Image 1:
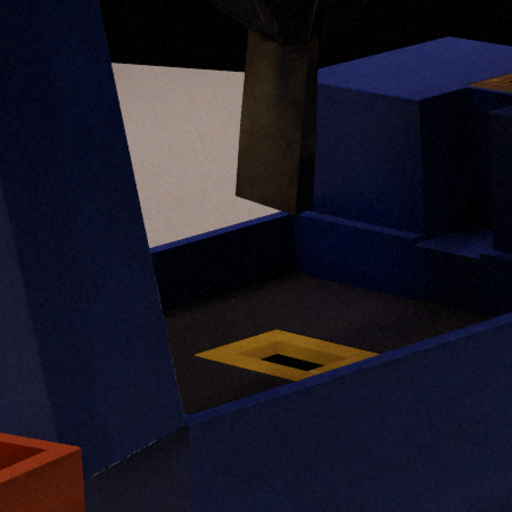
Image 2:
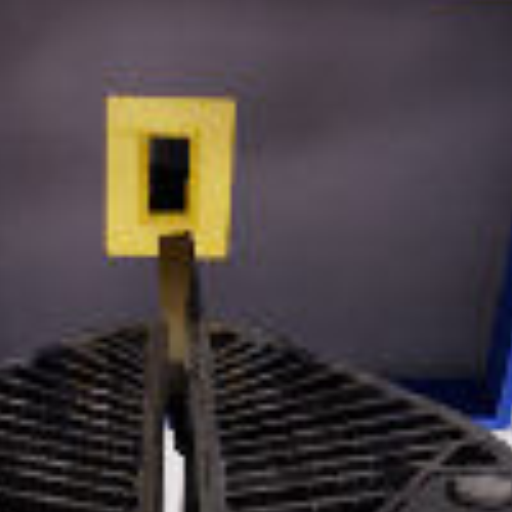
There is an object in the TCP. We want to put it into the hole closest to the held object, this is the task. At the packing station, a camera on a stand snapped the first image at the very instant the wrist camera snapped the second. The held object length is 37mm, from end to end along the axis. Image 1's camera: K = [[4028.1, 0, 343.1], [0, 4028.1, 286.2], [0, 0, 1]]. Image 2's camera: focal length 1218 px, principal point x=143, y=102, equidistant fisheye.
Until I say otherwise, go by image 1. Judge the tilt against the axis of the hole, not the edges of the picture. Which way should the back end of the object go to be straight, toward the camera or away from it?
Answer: Away from the camera, by 7°.
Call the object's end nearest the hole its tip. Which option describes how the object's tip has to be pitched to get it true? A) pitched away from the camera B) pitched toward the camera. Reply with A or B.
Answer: B
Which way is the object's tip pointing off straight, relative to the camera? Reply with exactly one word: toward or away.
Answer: away
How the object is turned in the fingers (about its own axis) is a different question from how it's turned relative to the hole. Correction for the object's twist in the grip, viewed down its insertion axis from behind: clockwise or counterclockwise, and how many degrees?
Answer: Clockwise 9°
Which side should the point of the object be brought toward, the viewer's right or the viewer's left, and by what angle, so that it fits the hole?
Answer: The viewer's right, 6°
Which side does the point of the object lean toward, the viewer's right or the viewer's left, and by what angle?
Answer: The viewer's left, 6°
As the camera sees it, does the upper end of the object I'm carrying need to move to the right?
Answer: No
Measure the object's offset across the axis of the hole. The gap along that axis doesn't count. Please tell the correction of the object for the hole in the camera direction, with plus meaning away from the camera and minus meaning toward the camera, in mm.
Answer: +1 mm
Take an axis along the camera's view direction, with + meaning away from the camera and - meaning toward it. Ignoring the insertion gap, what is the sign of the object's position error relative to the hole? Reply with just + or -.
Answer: -
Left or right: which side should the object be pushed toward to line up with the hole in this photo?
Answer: right
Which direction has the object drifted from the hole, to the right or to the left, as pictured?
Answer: It has drifted to the left.
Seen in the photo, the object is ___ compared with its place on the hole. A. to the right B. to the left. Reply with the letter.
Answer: B
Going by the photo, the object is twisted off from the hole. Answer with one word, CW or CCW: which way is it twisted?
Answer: CCW
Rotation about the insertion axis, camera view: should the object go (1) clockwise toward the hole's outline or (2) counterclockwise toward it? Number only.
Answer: 1
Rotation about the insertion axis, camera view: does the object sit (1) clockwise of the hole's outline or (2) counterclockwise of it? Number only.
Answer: 2
